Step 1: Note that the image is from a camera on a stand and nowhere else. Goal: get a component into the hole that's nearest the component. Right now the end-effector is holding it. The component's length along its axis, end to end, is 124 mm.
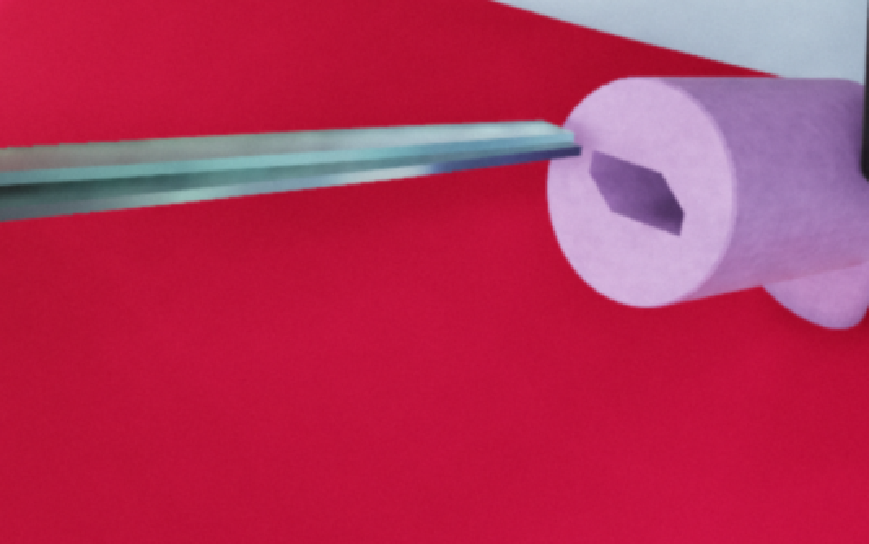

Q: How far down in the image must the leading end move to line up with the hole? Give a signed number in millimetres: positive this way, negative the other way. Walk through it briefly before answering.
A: Leading end at [563, 137], hole at [635, 192]
Gap along the axis ≈ 4.4 mm
Pushed straight in, it lands at [589, 136]
Its miss has a component of 59.3 px up in the image
Scale that way ≈ 9.94 px/mm
Offset = 59.3 / 9.94 = 6.0 mm
=> 6.0

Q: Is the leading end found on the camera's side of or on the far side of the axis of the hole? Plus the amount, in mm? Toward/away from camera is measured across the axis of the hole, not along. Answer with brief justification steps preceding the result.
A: Leading end at [563, 137], hole at [635, 192]
Gap along the axis ≈ 4.4 mm
Pushed straight in, it lands at [589, 136]
Its miss has a component of 42.0 px away from the camera
Scale that way ≈ 7.98 px/mm
Offset = 42.0 / 7.98 = 5.3 mm
=> 5.3 mm to the far side

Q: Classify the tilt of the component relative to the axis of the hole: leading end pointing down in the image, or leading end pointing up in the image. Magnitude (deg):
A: 1° up

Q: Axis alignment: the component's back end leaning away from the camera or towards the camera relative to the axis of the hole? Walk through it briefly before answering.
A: If it were straight, the component would be seen about 38° from end-on
It's seen about 47° from end-on
Its back end leans 47 - 38 = 9° away from the camera, so its leading end points towards the camera
=> Away
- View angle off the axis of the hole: 36°
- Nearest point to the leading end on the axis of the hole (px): [609, 195]
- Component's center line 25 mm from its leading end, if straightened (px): [383, 145]
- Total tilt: 8°
